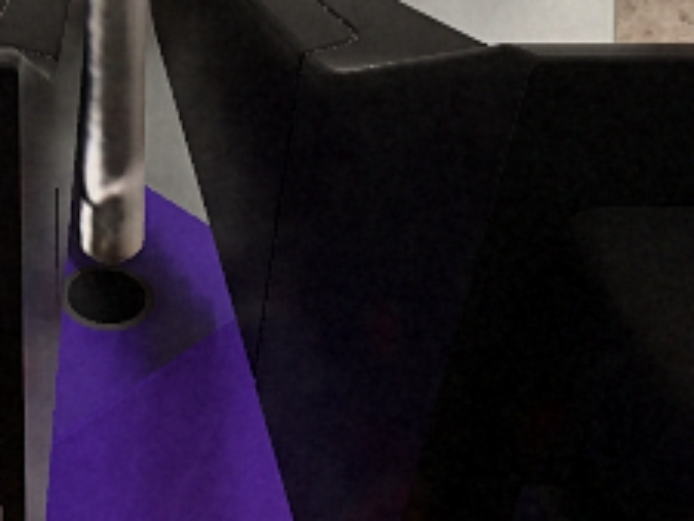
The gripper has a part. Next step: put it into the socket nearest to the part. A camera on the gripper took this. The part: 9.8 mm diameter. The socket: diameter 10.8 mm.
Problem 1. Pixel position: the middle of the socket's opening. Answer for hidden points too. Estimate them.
[106, 295]
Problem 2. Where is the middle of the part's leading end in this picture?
[108, 250]
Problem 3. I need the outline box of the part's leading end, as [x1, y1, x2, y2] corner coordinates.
[77, 230, 139, 271]
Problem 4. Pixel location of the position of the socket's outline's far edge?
[105, 269]
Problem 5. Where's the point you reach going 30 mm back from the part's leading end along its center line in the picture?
[110, 52]
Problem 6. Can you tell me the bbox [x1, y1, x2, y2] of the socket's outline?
[67, 269, 145, 323]
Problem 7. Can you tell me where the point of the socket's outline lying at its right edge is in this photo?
[146, 297]
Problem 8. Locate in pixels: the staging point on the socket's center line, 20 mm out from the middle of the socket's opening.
[104, 155]
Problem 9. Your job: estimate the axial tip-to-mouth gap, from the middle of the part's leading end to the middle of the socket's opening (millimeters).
2 mm
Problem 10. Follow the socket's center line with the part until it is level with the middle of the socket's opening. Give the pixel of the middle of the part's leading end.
[108, 265]
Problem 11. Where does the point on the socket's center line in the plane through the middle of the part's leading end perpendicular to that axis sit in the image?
[106, 278]
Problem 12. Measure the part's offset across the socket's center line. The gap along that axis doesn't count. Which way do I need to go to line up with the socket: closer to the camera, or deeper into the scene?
Closer to the camera.
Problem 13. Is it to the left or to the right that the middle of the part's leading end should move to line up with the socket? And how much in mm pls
0 mm
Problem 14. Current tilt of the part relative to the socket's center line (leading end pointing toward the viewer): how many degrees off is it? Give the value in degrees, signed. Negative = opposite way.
-2
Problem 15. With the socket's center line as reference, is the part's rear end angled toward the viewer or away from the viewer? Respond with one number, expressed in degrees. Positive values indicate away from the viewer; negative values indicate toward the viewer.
-2
